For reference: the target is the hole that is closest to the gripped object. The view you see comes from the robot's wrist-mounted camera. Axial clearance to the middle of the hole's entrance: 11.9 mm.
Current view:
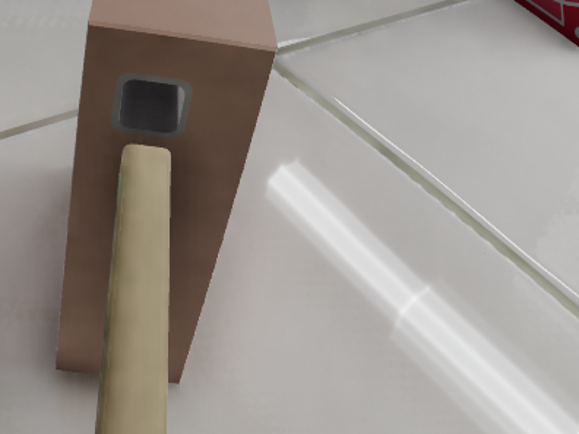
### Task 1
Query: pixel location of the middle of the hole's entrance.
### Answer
x=151, y=106
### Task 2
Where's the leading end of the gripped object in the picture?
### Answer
x=144, y=163
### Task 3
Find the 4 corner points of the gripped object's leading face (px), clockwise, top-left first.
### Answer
x=123, y=142, x=171, y=149, x=164, y=183, x=118, y=177
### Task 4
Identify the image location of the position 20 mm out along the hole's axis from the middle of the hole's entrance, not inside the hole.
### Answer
x=141, y=261
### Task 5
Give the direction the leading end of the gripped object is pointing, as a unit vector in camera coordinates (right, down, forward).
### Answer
[0.02, -0.61, 0.79]
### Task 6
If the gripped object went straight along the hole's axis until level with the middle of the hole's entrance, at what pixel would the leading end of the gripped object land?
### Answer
x=150, y=81
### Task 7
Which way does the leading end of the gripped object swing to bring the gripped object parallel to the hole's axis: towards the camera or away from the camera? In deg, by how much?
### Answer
Away, 1 degree
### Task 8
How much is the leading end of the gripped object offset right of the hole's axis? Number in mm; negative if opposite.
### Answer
-0.3
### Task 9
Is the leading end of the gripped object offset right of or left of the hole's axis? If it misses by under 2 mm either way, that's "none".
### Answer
none
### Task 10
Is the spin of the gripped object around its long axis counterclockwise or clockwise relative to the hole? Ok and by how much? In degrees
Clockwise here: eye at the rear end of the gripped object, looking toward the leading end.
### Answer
0 degrees
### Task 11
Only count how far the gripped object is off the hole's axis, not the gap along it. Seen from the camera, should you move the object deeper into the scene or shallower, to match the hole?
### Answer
Deeper
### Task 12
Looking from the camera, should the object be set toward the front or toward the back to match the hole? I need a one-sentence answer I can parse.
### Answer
It should be set toward the back.
